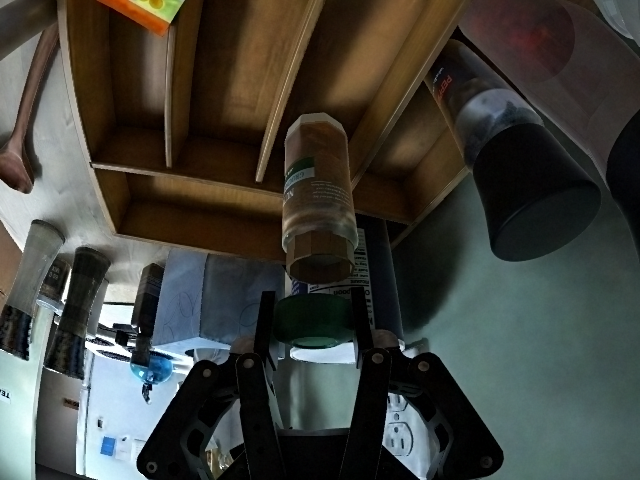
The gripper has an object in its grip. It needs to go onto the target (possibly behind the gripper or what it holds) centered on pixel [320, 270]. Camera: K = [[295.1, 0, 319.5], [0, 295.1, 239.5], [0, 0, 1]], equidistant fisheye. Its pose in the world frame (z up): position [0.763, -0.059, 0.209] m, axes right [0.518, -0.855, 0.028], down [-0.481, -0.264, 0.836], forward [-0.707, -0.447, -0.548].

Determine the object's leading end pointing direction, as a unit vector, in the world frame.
[-0.02, -0.01, -1.00]
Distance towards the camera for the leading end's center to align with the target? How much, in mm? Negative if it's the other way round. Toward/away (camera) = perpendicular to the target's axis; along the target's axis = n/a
10.2
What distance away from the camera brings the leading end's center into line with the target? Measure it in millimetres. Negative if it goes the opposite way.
-10.2
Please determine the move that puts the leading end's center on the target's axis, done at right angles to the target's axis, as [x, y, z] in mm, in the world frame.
[10.6, 2.1, 0.0]
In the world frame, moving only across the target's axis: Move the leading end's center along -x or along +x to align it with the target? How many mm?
+x, 10.6 mm
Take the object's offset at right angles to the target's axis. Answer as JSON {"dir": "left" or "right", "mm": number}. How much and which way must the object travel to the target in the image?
{"dir": "right", "mm": 3.8}
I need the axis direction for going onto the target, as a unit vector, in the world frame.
[0.00, 0.00, -1.00]
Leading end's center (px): (314, 308)
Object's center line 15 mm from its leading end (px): (314, 336)
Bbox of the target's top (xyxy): [286, 253, 354, 284]
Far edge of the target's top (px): (320, 285)
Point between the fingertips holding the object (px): (314, 298)
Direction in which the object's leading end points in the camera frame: [-0.02, -0.82, 0.57]
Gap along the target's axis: 16.7 mm
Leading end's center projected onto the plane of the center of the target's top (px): (313, 279)
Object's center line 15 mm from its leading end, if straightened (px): (314, 336)
